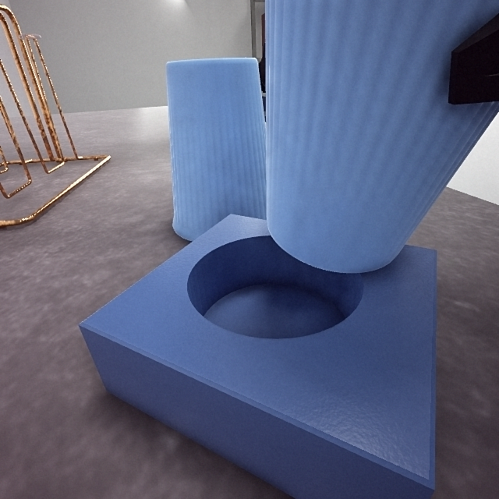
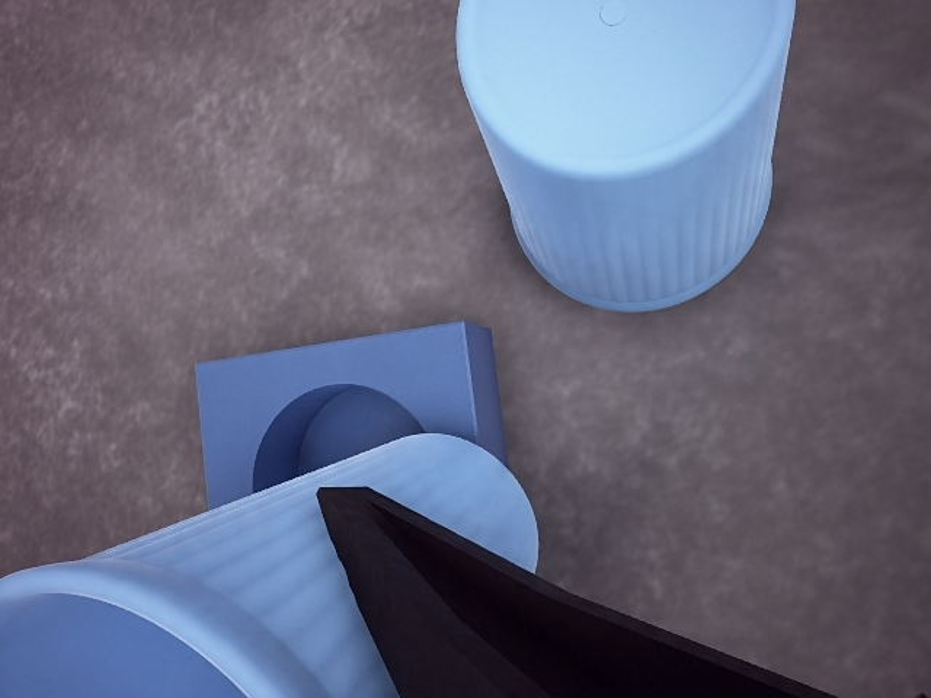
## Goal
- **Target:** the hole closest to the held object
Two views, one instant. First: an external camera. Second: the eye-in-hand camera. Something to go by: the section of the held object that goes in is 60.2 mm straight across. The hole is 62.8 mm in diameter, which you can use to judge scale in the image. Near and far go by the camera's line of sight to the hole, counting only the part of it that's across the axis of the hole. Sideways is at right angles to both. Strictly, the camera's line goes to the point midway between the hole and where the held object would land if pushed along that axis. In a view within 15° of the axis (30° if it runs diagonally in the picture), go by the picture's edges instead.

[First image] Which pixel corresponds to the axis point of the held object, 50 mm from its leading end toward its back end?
(369, 101)
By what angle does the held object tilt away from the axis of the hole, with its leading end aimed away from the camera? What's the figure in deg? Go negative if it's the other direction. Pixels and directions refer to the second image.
-10
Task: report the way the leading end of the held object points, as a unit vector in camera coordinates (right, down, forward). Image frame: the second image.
[0.36, -0.16, 0.92]
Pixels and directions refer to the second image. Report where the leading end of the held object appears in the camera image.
(443, 527)
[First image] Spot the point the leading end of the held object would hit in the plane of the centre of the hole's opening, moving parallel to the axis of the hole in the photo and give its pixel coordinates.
(329, 242)
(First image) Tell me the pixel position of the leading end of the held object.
(331, 228)
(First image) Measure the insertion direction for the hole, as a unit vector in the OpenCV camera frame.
[0.04, 0.87, 0.50]
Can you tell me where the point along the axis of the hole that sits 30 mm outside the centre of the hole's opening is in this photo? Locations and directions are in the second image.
(289, 508)
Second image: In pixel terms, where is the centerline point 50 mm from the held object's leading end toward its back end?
(347, 629)
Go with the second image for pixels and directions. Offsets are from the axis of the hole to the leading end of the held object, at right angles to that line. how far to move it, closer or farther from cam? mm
farther, 26 mm
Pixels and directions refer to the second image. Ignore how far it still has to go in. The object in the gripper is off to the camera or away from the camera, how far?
To the camera, 26 mm.
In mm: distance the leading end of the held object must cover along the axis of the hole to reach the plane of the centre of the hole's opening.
6 mm
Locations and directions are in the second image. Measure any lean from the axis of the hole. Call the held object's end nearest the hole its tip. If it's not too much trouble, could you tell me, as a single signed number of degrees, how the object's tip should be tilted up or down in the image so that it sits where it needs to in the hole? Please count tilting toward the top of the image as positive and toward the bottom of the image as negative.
-8°
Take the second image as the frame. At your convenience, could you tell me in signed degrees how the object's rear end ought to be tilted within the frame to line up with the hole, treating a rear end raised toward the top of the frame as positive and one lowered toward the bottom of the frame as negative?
+8°
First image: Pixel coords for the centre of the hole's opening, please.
(273, 274)
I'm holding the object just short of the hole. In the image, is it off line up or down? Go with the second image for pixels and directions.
down
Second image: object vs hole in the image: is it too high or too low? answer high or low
low
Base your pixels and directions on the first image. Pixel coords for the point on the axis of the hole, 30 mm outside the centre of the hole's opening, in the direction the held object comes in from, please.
(272, 197)
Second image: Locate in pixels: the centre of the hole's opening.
(343, 488)
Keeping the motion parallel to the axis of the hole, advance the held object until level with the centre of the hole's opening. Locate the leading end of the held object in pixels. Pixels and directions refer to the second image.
(450, 522)
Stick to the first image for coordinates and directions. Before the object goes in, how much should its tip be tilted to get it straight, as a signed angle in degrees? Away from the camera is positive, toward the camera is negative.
-10°
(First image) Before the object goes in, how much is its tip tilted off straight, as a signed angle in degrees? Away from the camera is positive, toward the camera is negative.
+10°
